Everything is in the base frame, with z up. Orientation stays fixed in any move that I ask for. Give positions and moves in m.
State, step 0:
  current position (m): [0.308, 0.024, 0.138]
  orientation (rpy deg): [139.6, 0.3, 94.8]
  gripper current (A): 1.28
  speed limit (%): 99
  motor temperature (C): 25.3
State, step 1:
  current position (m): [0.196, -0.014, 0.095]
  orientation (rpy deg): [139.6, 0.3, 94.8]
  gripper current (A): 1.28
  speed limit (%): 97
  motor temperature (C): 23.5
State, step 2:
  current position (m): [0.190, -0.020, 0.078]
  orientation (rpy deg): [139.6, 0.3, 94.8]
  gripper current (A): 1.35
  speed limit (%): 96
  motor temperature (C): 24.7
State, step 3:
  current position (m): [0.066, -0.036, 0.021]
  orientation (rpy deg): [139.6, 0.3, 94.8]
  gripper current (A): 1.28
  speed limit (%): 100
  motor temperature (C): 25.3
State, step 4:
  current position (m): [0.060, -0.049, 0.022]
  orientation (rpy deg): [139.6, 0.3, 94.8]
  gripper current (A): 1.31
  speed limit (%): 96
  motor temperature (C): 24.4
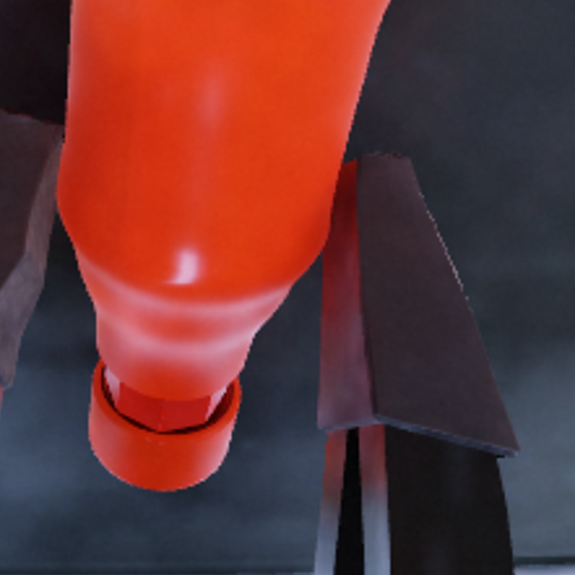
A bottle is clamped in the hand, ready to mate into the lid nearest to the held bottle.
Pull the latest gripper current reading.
1.31 A

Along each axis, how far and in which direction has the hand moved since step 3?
[-0.006, -0.013, 0.001]

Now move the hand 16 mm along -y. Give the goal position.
[0.060, -0.065, 0.022]
